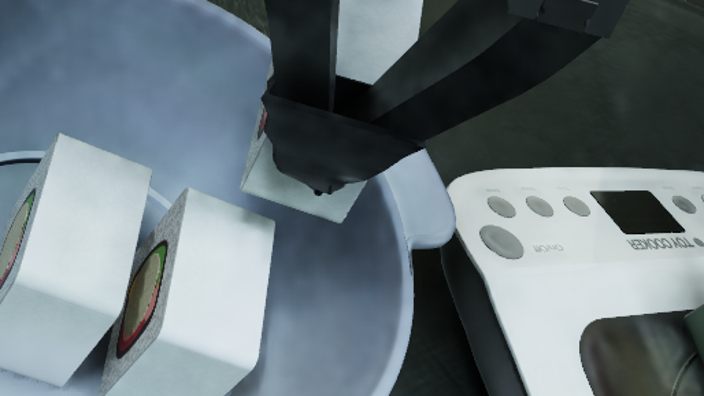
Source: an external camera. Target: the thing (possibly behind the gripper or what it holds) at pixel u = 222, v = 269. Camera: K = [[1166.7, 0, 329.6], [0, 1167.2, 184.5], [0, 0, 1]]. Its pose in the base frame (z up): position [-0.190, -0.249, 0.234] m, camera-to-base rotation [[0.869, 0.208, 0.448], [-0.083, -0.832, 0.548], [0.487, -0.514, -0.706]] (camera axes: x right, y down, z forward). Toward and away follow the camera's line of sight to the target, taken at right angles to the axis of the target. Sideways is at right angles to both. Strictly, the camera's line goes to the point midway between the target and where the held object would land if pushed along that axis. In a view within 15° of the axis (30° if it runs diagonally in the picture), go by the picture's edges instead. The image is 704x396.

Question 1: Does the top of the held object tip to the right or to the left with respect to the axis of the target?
left
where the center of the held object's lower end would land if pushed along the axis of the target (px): (229, 182)
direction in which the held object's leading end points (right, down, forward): [-0.33, 0.57, 0.75]

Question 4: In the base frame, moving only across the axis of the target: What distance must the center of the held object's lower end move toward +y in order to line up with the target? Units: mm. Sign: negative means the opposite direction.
-22.3

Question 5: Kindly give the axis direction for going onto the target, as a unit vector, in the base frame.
[0.00, 0.00, -1.00]
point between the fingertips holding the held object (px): (322, 100)

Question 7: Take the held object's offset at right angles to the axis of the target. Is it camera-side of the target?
No.
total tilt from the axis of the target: 10°
